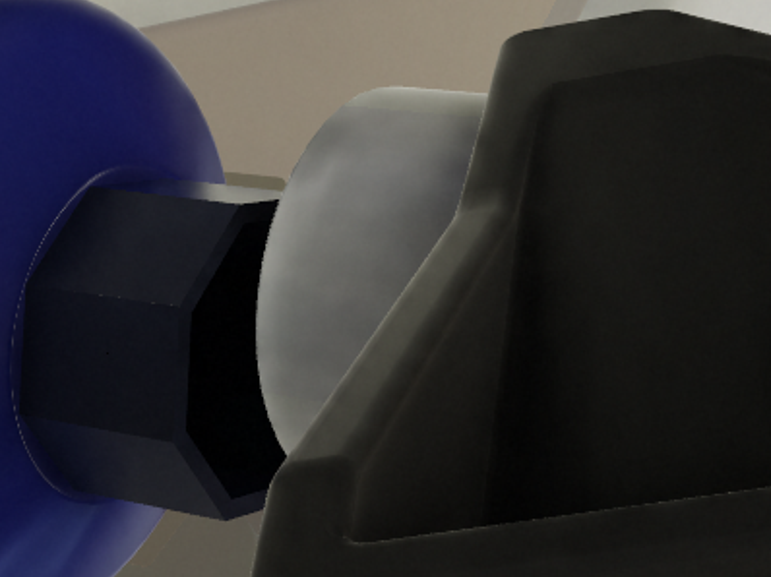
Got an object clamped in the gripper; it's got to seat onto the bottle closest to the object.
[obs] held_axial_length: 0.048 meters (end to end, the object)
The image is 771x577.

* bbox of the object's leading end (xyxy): [253, 85, 471, 490]
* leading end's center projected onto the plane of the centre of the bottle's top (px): (308, 277)
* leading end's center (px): (370, 286)
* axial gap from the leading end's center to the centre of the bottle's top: 5 mm
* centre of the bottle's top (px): (270, 355)
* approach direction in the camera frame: [-0.85, -0.01, 0.53]
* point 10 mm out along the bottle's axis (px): (387, 373)
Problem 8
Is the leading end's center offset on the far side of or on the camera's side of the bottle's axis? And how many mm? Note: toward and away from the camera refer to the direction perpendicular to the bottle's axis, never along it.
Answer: far side, 3 mm
